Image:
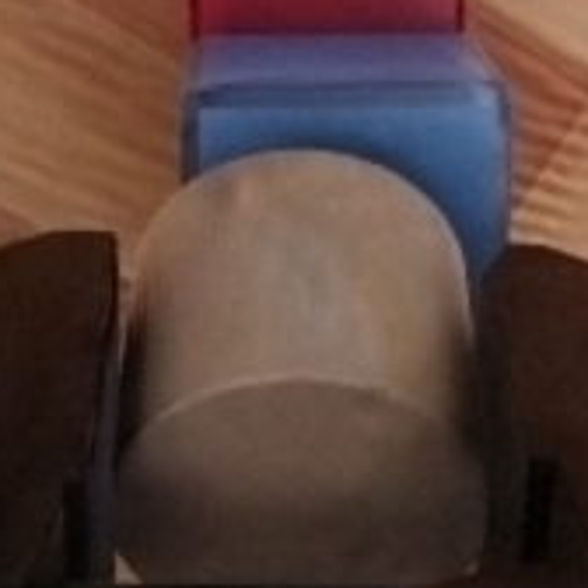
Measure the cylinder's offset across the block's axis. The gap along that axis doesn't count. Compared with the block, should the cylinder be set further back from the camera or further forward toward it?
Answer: Further forward
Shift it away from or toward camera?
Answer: Toward
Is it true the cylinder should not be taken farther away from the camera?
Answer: Yes
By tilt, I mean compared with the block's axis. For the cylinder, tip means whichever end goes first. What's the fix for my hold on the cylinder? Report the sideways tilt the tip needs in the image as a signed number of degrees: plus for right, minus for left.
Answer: -4°
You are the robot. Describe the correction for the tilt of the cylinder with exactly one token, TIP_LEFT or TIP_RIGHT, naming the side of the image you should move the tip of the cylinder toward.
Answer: TIP_LEFT
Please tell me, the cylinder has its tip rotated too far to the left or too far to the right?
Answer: Too far to the right.
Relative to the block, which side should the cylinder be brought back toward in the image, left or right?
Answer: Right
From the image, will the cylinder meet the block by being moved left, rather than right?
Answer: No
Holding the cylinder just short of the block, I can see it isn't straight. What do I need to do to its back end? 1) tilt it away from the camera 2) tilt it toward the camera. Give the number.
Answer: 2
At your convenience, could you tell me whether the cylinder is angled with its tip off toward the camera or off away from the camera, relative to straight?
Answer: Toward
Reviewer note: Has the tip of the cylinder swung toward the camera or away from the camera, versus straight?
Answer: The tip has swung 21° toward the camera.
